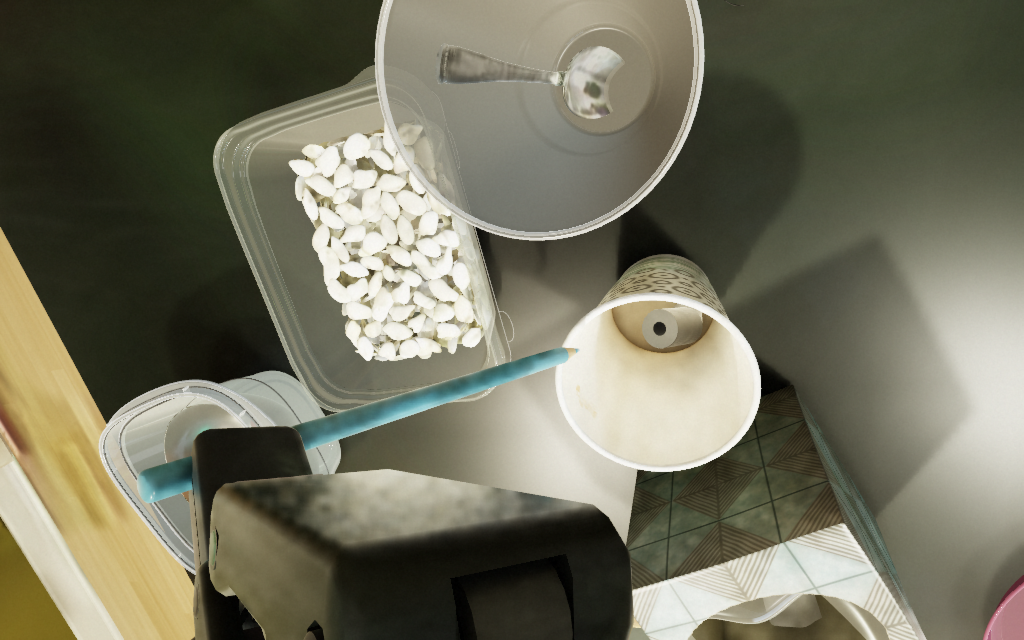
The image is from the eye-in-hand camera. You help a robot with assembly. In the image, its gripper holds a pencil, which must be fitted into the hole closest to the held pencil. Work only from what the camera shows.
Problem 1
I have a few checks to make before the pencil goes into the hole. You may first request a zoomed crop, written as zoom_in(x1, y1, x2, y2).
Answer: zoom_in(490, 230, 690, 430)
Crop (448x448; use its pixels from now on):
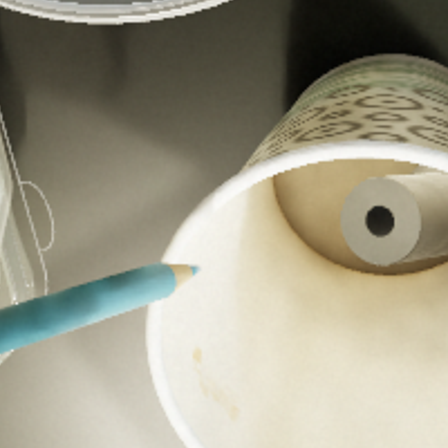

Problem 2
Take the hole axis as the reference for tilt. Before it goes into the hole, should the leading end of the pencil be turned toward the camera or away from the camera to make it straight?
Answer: toward

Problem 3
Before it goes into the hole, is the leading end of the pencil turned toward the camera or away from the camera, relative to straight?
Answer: away

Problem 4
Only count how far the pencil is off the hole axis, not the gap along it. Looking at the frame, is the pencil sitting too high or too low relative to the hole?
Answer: Too low

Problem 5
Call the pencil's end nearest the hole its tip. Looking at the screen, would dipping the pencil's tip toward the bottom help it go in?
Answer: Yes

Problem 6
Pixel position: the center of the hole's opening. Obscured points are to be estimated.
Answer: (379, 221)

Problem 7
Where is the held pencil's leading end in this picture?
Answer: (199, 268)

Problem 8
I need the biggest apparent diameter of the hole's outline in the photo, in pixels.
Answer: 31

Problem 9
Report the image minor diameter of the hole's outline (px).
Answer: 29

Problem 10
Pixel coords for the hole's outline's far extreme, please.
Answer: (365, 223)

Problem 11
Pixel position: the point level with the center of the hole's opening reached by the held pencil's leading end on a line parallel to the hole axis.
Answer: (385, 241)
